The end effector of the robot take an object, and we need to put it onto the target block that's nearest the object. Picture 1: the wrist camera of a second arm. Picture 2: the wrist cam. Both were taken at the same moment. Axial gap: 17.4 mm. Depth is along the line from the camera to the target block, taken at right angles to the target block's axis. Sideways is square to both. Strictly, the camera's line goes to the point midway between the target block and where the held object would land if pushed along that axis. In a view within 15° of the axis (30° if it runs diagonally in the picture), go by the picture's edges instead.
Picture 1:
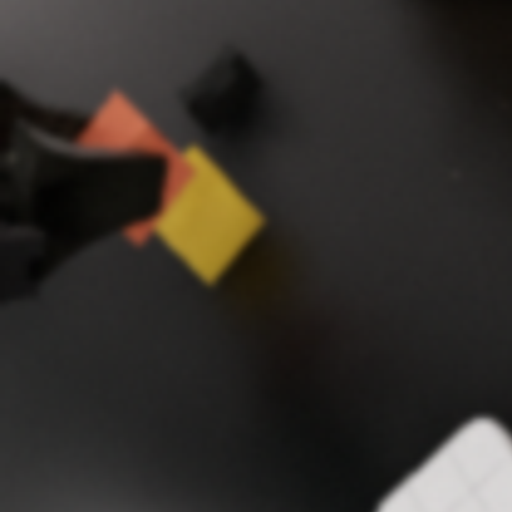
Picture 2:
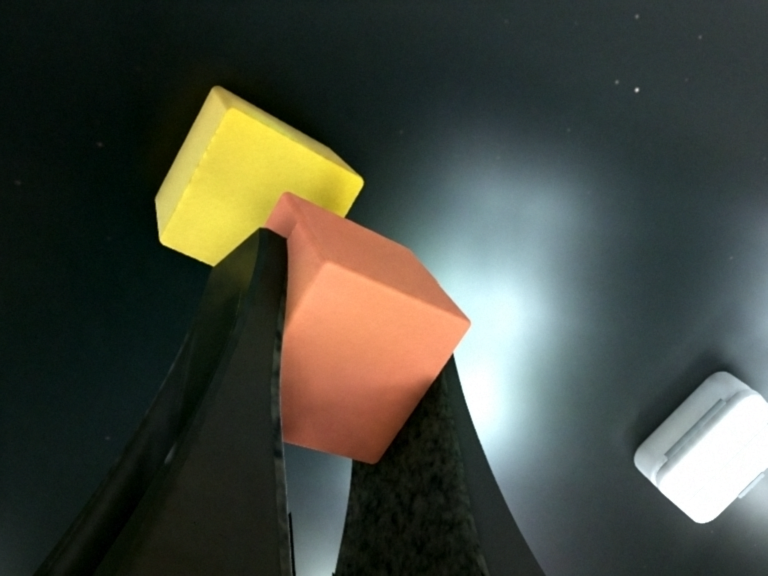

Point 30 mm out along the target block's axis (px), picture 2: [291, 257]
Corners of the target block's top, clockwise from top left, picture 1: [192, 143], [224, 174], [166, 242], [137, 208]
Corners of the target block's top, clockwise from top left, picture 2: [229, 103], [367, 180], [295, 303], [155, 242]
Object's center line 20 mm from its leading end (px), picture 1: [122, 163]
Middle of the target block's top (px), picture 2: [265, 210]

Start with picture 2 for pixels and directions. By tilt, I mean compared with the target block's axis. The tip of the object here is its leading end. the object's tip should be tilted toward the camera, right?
no

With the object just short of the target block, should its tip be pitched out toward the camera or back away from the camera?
Back away from the camera

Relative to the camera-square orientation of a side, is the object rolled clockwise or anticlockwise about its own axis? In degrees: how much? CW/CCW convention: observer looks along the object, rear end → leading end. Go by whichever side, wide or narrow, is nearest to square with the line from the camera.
35° anticlockwise

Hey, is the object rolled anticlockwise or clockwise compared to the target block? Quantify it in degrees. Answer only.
1° anticlockwise
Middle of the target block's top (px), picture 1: [179, 191]
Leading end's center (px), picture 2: [310, 288]
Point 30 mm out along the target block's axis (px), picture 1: [137, 145]

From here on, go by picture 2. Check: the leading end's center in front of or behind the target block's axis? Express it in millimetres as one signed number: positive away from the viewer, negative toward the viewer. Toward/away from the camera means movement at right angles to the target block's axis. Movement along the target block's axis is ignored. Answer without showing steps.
14

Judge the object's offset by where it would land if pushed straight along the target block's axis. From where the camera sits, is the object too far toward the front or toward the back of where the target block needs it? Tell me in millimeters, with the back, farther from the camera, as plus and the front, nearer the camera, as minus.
+14 mm
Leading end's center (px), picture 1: [152, 191]
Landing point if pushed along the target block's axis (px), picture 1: [177, 217]
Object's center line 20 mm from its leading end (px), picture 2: [337, 337]
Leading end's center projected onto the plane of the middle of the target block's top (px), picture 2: [294, 259]

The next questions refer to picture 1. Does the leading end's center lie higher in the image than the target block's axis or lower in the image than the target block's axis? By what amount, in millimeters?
8 mm lower

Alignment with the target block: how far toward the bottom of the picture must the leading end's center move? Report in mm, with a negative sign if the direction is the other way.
-8
